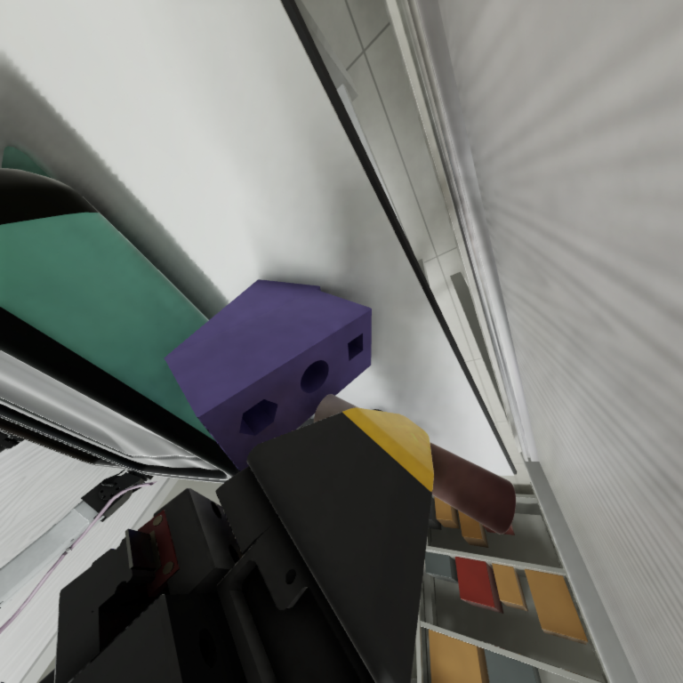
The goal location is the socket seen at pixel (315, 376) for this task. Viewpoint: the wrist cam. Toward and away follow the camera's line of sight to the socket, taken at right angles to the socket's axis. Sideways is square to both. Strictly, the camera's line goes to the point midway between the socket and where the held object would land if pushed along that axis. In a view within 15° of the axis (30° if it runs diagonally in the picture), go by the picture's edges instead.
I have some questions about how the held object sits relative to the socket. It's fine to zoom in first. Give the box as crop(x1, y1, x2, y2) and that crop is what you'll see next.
crop(230, 330, 380, 480)
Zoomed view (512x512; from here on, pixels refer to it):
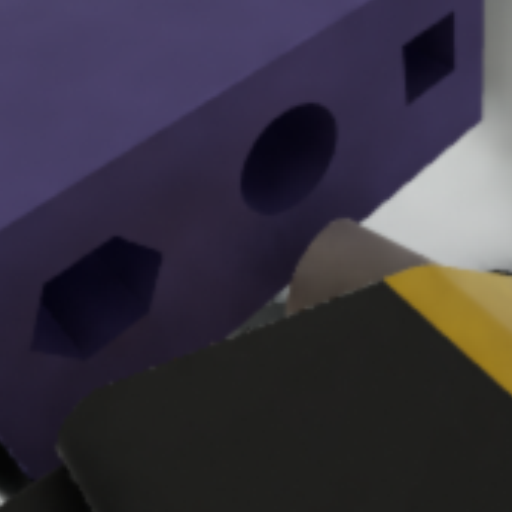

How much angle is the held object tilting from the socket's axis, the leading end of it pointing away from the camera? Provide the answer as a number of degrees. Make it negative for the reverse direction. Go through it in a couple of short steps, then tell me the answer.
Leading end at (318, 271)
10 mm back along its center line: (369, 298)
If it were straight, that would be at (361, 306)
The difference has a component of 4.3 px further from the camera
At about 2.86 px/mm, that's 4.3 / 2.86 = 1.5 mm
Its rear end leans asin(1.5 / 10) = 9° that way, so its leading end points nearer to the camera
=> -9

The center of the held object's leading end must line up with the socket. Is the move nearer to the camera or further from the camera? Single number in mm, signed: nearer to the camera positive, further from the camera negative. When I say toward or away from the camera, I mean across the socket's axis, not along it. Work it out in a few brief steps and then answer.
Leading end at (318, 271), socket at (291, 159)
Gap along the axis ≈ 9.0 mm
Pushed straight in, it lands at (284, 243)
Its miss has a component of 44.7 px further from the camera
Scale that way ≈ 3.46 px/mm
Offset = 44.7 / 3.46 = 12.9 mm
=> +12.9

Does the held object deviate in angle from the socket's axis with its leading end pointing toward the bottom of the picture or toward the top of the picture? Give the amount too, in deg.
down, 10°
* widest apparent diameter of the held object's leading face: 123 px
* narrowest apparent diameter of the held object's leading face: 44 px
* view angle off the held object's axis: 68°
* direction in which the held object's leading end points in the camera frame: [-0.85, -0.31, 0.42]
